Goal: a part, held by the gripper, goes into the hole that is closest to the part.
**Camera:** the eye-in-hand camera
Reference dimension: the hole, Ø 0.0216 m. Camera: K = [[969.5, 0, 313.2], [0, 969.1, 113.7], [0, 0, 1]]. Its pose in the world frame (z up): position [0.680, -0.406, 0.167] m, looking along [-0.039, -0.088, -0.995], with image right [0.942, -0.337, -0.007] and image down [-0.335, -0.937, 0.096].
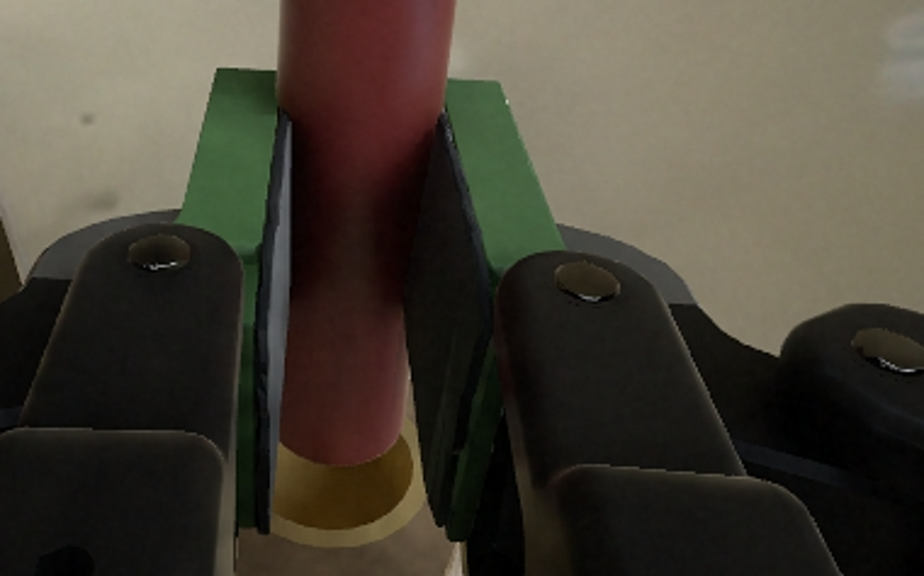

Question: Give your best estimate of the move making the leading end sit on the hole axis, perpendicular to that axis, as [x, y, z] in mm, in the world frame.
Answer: [-0.7, -0.4, 1.7]

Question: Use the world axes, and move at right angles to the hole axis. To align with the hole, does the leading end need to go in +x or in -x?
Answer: -x

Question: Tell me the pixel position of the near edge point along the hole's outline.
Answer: (322, 530)

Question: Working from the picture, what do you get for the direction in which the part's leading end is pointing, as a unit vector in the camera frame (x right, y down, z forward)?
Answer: [-0.05, 0.88, 0.47]

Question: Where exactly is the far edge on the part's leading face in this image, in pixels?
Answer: (338, 367)

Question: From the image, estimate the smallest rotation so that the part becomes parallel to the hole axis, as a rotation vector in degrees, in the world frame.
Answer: [-1, 0, 0]

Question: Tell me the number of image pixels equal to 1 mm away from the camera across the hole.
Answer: 6.1

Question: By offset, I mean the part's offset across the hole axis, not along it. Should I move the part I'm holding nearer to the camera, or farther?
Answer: I should move it nearer.

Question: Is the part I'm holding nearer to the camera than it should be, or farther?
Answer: It's farther than it should be.

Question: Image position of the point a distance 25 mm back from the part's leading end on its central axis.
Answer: (347, 254)

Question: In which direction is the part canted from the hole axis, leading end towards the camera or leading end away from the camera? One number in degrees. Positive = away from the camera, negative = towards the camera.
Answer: 0.7

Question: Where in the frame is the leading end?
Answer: (334, 415)

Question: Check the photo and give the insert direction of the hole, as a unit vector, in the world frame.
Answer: [-0.36, -0.86, -0.37]

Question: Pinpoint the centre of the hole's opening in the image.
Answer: (328, 458)

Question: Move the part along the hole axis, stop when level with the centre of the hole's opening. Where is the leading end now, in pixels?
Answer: (332, 448)

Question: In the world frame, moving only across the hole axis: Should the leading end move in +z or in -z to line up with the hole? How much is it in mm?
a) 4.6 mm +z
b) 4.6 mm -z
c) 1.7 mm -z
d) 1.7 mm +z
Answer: d
